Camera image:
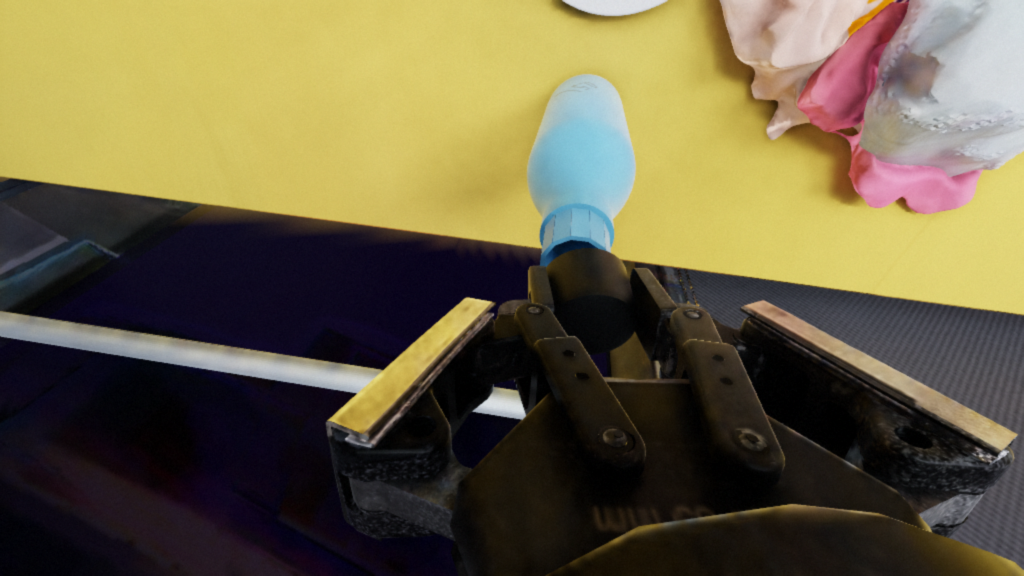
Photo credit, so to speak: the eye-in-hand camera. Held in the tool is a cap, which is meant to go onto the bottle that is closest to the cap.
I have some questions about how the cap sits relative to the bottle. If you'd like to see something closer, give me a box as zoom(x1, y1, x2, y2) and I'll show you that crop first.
zoom(510, 230, 650, 370)
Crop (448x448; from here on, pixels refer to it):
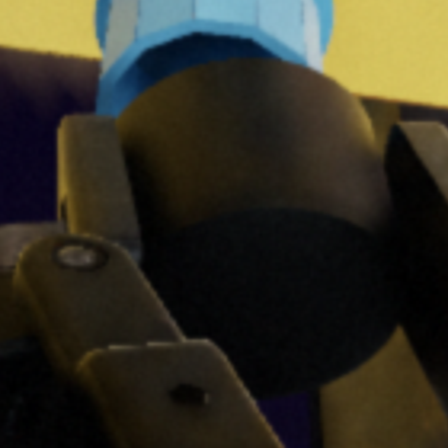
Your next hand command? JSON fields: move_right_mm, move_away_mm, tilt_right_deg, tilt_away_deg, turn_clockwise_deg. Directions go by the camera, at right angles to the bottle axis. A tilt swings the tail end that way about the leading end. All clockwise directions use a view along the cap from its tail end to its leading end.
{"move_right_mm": -3.8, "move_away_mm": -3.9, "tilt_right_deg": -7, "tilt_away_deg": -5, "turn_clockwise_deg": 0}
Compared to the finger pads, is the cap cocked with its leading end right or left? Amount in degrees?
right, 0.1°
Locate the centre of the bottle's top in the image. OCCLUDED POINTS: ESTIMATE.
(207, 118)
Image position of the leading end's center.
(234, 164)
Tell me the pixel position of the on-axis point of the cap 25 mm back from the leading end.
(258, 302)
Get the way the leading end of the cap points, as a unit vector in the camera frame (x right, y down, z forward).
[0.01, -0.69, 0.73]
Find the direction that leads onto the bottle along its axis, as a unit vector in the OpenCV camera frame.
[0.14, -0.62, 0.77]
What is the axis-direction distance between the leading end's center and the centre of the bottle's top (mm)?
5.4 mm
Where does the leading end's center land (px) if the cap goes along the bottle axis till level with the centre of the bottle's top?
(234, 141)
